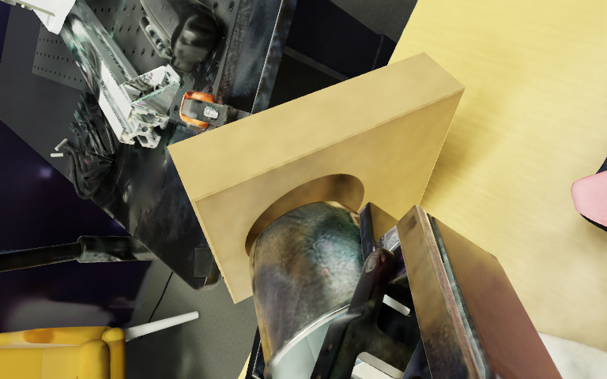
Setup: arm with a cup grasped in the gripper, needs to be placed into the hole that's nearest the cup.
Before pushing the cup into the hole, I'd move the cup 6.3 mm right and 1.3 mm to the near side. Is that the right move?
Not yet. Tilt the cup's tail end 4° right and 5° to the far side, pivoting on its leading end. Then make that move, and push it straight in.
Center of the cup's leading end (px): [302, 238]
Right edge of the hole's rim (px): [363, 187]
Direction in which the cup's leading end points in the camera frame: [-0.39, -0.70, 0.60]
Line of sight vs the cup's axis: 59°
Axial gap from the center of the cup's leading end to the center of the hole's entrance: 5.8 mm
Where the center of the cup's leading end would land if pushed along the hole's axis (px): [297, 229]
